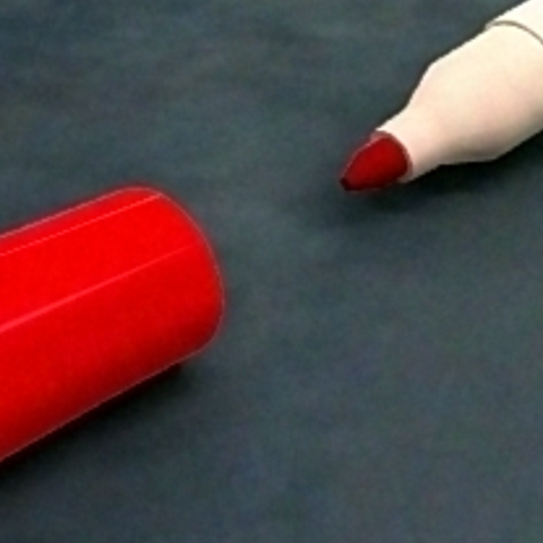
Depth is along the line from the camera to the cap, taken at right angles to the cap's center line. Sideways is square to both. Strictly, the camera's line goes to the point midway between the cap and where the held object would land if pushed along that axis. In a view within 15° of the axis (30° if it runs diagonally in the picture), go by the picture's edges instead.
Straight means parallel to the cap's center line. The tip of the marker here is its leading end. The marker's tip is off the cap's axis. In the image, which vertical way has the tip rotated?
Down

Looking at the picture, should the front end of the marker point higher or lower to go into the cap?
higher

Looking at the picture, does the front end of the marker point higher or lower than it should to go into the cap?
lower

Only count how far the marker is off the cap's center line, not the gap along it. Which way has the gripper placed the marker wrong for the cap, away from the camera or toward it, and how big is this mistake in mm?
Away from the camera, 5.4 mm.

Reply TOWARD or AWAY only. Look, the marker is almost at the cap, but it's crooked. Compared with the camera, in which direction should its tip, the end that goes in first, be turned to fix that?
TOWARD

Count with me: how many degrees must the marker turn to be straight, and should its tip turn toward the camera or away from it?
7 degrees, toward the camera.

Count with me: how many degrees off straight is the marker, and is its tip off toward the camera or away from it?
7 degrees, away from the camera.
